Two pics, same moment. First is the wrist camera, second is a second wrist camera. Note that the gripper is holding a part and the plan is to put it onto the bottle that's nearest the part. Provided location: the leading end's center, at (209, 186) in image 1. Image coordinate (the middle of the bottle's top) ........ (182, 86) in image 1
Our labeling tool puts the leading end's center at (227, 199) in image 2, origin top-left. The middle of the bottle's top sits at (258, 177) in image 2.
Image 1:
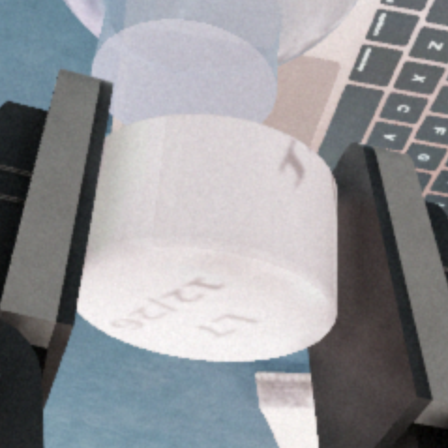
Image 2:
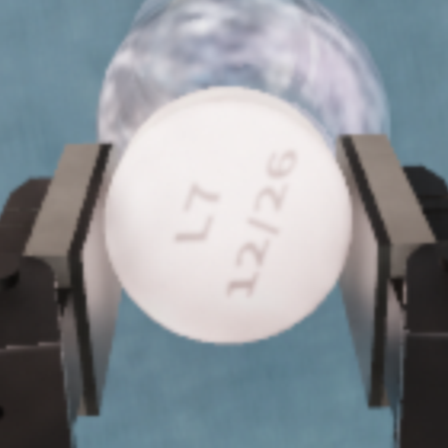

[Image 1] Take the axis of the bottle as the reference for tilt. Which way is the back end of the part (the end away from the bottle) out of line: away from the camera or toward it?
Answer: Away from the camera
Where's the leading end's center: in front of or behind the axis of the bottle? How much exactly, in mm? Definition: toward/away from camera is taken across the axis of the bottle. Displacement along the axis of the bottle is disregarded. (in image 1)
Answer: 1 mm behind
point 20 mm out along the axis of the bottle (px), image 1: (163, 205)
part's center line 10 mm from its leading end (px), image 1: (202, 256)
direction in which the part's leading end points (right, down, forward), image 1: [0.12, -0.78, 0.62]
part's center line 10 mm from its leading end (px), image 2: (228, 212)
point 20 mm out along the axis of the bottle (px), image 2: (270, 209)
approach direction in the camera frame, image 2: [0.00, -0.20, 0.98]
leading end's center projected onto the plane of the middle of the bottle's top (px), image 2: (222, 176)
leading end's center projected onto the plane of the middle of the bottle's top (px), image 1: (220, 99)
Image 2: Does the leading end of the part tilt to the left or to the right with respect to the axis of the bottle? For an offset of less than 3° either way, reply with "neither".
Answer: neither
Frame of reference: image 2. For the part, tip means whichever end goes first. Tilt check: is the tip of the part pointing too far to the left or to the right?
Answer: right
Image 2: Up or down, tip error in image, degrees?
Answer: Down 4°
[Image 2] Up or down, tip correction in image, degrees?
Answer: Up 4°
